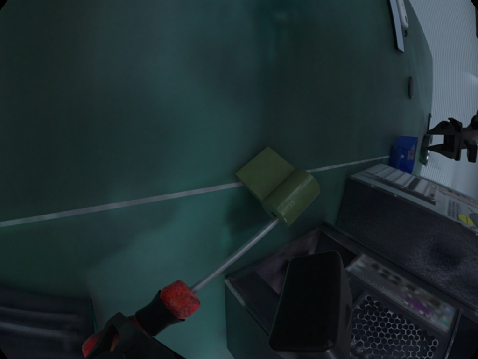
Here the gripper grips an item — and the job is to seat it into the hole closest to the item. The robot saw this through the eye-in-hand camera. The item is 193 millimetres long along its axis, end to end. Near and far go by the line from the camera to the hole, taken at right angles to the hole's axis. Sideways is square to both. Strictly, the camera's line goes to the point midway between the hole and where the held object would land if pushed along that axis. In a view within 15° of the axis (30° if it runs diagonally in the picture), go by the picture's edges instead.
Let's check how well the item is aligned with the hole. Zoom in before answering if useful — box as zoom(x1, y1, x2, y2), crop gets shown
zoom(220, 180, 320, 280)
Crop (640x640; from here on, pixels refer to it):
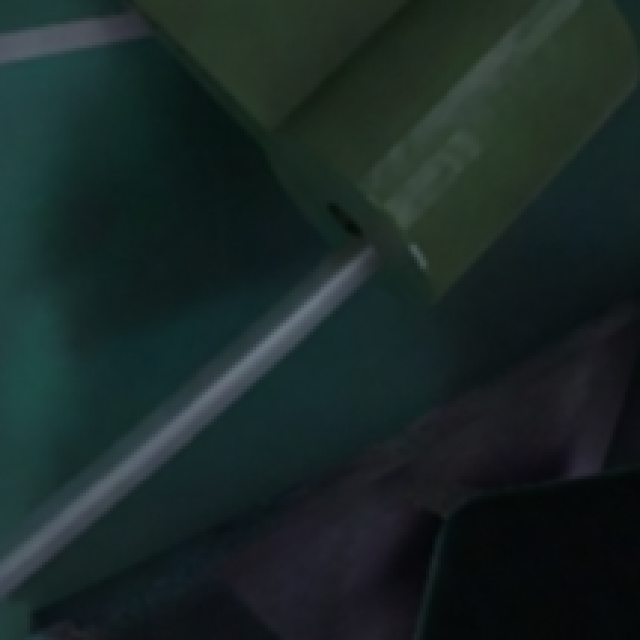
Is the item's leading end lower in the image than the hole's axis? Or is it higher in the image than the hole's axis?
Lower
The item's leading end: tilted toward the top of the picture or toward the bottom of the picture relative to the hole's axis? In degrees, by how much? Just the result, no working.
1 degree down
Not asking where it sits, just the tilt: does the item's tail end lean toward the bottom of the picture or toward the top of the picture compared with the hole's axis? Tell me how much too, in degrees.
1 degree up
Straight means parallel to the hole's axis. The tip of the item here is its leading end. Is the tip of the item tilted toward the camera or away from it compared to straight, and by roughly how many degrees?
Away from the camera, 11°
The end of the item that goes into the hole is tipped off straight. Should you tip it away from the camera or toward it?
toward
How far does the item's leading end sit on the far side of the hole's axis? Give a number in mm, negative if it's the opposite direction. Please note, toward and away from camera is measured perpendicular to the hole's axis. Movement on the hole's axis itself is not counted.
-2
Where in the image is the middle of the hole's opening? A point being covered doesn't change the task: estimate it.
(345, 221)
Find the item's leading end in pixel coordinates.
(366, 249)
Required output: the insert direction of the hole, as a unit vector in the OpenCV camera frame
[0.74, -0.63, 0.23]
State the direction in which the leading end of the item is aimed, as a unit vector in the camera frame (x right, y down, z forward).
[0.74, -0.54, 0.40]
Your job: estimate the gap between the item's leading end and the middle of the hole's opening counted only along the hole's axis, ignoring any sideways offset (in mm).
1
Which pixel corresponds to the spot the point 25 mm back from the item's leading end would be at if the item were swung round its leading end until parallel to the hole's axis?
(225, 385)
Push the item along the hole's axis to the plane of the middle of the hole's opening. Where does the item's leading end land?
(372, 244)
